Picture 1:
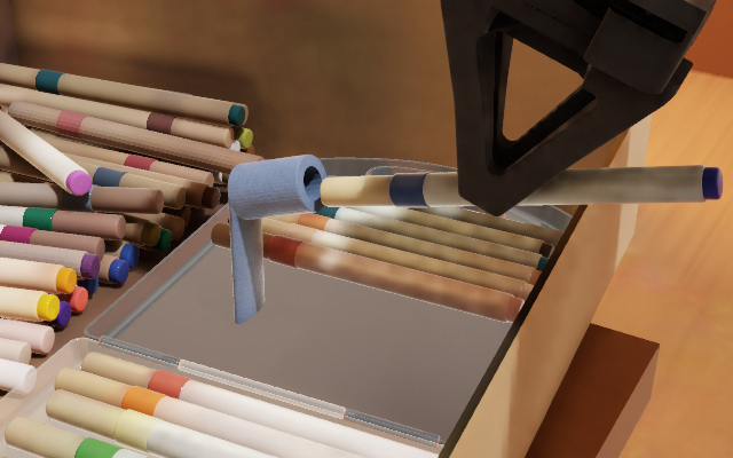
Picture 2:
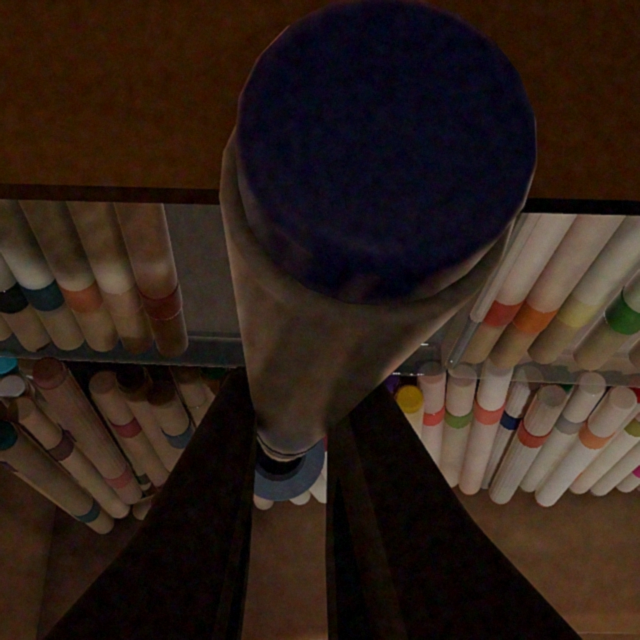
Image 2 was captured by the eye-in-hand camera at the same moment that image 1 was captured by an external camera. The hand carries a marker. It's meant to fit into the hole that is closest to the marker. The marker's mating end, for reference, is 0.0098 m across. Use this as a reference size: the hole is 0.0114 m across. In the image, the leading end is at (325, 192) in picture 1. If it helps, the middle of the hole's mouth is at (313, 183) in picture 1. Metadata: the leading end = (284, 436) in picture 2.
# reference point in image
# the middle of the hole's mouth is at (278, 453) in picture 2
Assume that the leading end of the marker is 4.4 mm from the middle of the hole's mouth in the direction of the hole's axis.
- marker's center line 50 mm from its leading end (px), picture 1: (465, 189)
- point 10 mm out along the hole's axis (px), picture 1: (338, 179)
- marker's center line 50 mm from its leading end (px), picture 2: (293, 409)
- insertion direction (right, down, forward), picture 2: [-0.05, 0.15, 0.99]
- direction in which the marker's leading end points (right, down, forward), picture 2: [-0.07, 0.23, 0.97]
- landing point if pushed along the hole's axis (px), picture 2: (284, 436)
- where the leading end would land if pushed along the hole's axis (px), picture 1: (314, 193)

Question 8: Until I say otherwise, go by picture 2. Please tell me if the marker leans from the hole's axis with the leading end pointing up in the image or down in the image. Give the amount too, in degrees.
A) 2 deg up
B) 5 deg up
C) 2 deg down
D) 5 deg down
D

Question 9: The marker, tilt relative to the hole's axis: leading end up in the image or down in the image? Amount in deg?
down, 5 deg

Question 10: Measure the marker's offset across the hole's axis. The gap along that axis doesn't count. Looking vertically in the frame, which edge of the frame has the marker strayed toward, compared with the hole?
The top edge

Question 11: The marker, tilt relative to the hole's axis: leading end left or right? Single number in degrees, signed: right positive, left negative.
-1

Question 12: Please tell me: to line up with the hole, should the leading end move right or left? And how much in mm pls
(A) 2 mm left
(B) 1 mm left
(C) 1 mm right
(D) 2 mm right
B

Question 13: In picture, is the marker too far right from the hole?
Yes
